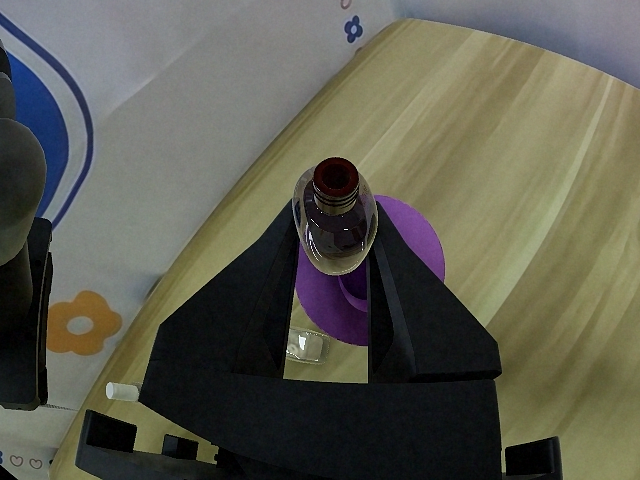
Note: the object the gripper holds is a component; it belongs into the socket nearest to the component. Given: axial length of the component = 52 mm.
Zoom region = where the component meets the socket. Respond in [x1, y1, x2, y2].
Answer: [230, 130, 460, 360]
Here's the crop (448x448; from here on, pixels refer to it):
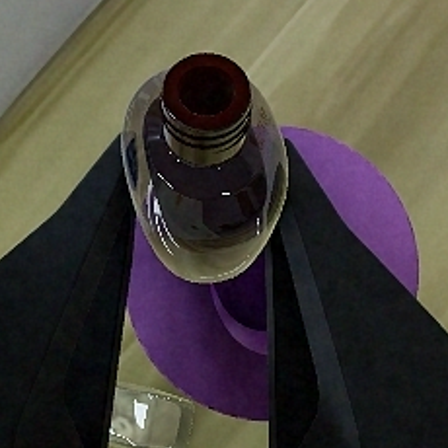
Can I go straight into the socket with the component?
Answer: Not yet. Swing the component's back end 18° down in the image, pivoting on its leading end. Move the component 16.3 mm right and 14.6 mm down in the image. Then push it straight in.
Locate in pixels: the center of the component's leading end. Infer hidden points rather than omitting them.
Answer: (201, 211)
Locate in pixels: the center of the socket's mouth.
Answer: (274, 277)
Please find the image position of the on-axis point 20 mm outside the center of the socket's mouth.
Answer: (284, 286)
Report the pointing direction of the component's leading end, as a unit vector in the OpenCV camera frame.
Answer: [0.03, 0.31, 0.95]
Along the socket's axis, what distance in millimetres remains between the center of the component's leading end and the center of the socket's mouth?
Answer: Can't tell exactly from nearly end-on: roughly 0 to 14 mm. A look from the side would settle it.
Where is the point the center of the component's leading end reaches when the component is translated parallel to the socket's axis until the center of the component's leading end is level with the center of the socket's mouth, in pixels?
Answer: (202, 211)
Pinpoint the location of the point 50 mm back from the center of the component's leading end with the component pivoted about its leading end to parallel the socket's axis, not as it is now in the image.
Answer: (194, 207)
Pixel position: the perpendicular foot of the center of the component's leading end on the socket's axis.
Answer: (278, 280)
